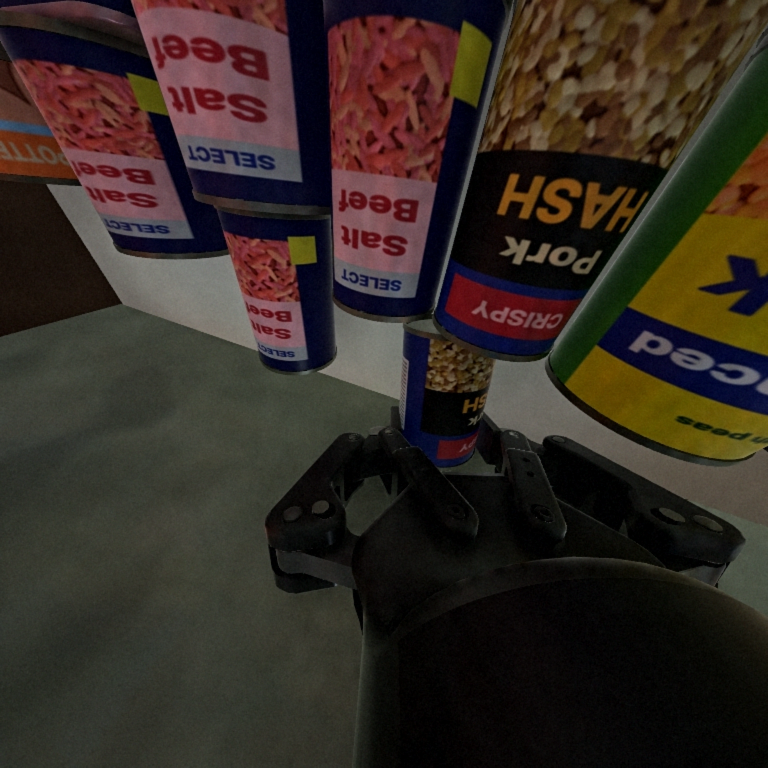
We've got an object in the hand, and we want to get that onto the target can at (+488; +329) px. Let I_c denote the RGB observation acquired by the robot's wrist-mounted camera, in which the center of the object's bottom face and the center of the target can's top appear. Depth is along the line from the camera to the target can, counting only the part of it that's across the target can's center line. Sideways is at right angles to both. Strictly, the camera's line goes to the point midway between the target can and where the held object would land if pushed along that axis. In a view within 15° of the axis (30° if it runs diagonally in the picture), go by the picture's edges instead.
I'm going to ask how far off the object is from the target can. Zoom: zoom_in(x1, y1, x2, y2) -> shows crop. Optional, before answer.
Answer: zoom_in(340, 260, 600, 520)
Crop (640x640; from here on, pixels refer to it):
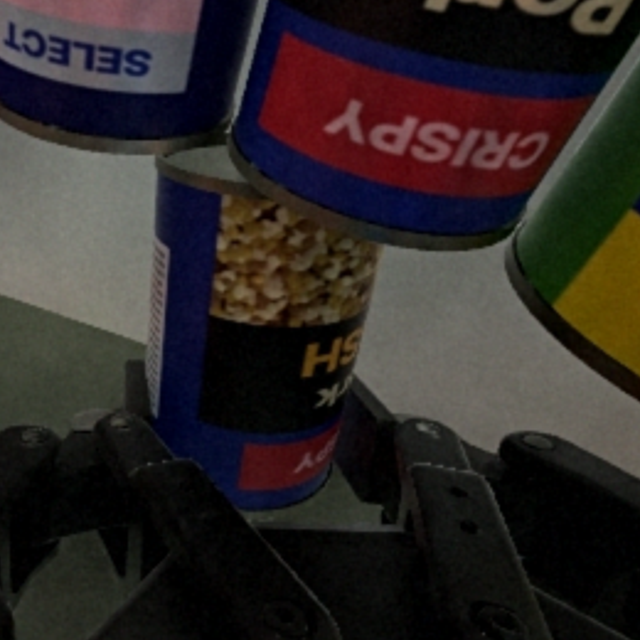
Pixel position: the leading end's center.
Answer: (275, 155)
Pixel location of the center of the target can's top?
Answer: (365, 170)
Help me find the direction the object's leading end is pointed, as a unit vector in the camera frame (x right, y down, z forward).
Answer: [0.02, -0.89, -0.45]
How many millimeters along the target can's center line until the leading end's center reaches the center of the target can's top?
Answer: 7 mm
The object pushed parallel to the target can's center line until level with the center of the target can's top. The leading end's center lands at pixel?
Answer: (284, 126)
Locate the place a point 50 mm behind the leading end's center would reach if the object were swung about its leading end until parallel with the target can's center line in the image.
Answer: (224, 323)
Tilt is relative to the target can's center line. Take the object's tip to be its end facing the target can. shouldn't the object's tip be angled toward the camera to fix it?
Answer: yes
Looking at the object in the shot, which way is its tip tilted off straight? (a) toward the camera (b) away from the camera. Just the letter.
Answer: b
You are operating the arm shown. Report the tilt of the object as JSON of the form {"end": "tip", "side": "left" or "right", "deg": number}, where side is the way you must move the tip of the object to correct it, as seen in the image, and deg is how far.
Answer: {"end": "tip", "side": "right", "deg": 9}
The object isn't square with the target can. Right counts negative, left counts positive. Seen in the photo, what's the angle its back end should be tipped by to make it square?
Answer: 9°
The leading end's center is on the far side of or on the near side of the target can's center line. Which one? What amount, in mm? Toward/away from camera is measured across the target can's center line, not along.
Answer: Far side, 12 mm
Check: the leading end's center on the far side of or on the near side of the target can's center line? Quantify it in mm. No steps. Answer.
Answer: Far side, 12 mm
